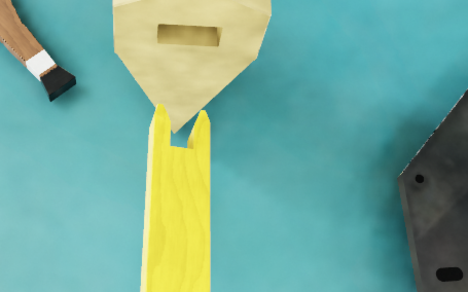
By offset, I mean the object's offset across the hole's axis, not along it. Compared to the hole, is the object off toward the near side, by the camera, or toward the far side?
Toward the near side, 2.3 mm.
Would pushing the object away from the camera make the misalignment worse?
No
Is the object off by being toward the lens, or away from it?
Toward the lens, 2.3 mm.
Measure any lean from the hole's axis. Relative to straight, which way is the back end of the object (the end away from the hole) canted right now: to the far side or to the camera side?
Camera side
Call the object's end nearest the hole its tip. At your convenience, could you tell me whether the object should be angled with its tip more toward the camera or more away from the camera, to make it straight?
Toward
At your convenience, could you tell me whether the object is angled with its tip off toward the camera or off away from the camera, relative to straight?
Away
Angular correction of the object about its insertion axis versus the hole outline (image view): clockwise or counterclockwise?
counterclockwise
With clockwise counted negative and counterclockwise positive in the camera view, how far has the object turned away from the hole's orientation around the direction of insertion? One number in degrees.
-8°
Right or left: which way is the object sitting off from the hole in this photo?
left
